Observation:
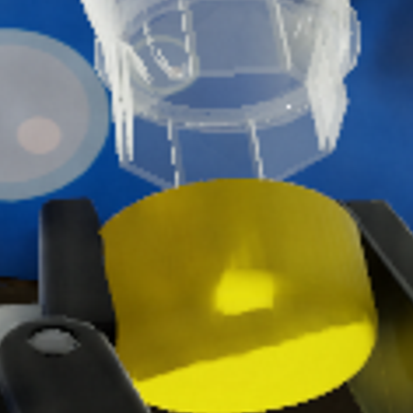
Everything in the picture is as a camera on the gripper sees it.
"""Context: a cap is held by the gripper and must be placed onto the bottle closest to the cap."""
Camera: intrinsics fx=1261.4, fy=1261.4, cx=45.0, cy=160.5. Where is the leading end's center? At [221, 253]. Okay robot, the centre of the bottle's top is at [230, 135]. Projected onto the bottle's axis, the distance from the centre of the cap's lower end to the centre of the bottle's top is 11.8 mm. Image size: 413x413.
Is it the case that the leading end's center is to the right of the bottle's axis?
No

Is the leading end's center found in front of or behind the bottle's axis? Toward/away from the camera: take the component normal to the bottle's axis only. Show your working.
Leading end at [221, 253], bottle at [230, 135]
Gap along the axis ≈ 11.8 mm
Pushed straight on, it lands at [210, 177]
Its miss has a component of 38.1 px away from the viewer
Scale that way ≈ 4.09 px/mm
Offset = 38.1 / 4.09 = 9.3 mm
=> Behind

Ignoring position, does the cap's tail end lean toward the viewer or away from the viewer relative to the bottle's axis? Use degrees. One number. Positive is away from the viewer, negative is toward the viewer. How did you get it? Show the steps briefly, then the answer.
If it were straight, the cap would be seen about 62° from end-on
It's seen about 58° from end-on
Its tail end leans 62 - 58 = 4° toward the viewer, so its leading end points away from the viewer
=> -4

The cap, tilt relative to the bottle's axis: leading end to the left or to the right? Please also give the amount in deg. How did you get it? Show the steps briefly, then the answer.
Leading end at [221, 253]
10 mm back along its center line: [232, 320]
If it were straight, that would be at [232, 322]
The difference has a component of 0.1 px to the left
At about 8.02 px/mm, that's 0.1 / 8.02 = 0.0 mm
Its tail end leans asin(0.0 / 10) = 0° that way
=> 0 degrees
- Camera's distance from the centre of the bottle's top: 16.4 cm
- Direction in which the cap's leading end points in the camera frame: [-0.04, -0.80, 0.60]
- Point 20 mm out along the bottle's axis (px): [253, 272]
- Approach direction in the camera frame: [-0.06, -0.83, 0.55]
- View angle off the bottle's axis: 56 degrees
